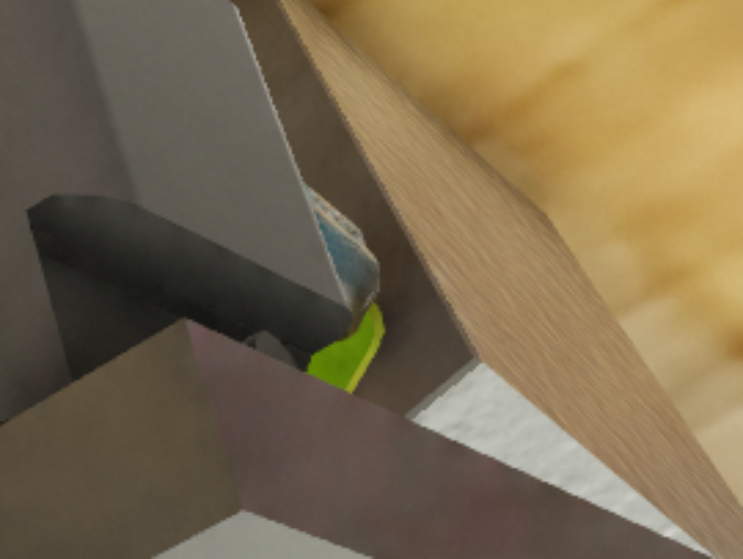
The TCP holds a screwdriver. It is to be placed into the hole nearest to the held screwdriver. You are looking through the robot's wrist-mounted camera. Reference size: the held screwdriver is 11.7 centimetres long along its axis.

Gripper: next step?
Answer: Swing the screwdriver's rear end 4.2 degrees away from the camera, pivoting on its leading end. Shift the screwdriver 0.7 cm down in the image. Then push it straight in.
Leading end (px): (337, 304)
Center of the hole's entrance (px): (291, 359)
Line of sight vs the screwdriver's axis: 48.5 degrees
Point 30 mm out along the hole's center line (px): (71, 182)
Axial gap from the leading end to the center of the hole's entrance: 0.1 cm
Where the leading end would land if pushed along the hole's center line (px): (341, 307)
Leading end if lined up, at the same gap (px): (287, 356)
